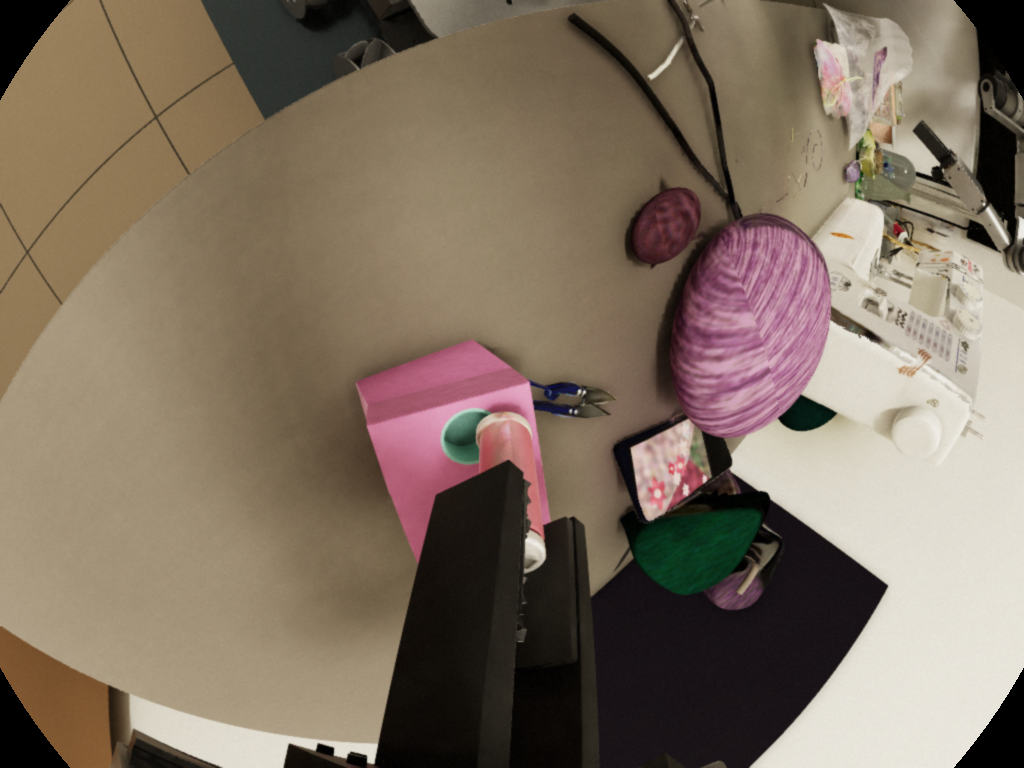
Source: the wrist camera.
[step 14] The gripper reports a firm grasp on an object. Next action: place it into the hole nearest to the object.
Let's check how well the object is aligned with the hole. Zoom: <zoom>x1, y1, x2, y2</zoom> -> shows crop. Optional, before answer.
<zoom>430, 330, 600, 500</zoom>
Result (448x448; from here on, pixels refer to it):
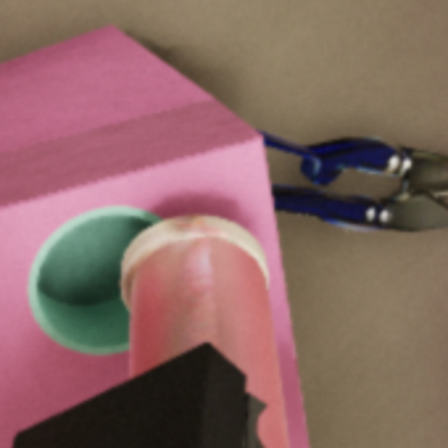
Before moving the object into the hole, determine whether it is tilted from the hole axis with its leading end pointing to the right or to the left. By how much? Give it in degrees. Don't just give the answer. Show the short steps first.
Leading end at [194, 269]
10 mm back along its center line: [196, 314]
If it were straight, that would be at [215, 297]
The difference has a component of 17.9 px to the left
At about 6.96 px/mm, that's 17.9 / 6.96 = 2.6 mm
Its back end leans asin(2.6 / 10) = 15° that way, so its leading end points to the right
Answer: right, 15°
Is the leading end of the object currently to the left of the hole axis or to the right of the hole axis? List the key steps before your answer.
Leading end at [194, 269], hole at [110, 282]
Gap along the axis ≈ 10.5 mm
Pushed straight in, it lands at [174, 242]
Its miss has a component of 64.9 px to the right
Scale that way ≈ 6.31 px/mm
Offset = 64.9 / 6.31 = 10.3 mm
Answer: right
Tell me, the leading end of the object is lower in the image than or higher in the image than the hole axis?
higher
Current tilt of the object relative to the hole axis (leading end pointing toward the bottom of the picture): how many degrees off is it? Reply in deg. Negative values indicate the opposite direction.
-15
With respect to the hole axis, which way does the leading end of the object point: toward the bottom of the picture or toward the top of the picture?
up
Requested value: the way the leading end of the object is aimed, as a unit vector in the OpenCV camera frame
[-0.05, -0.53, 0.84]
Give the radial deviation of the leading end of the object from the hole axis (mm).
11.6 mm
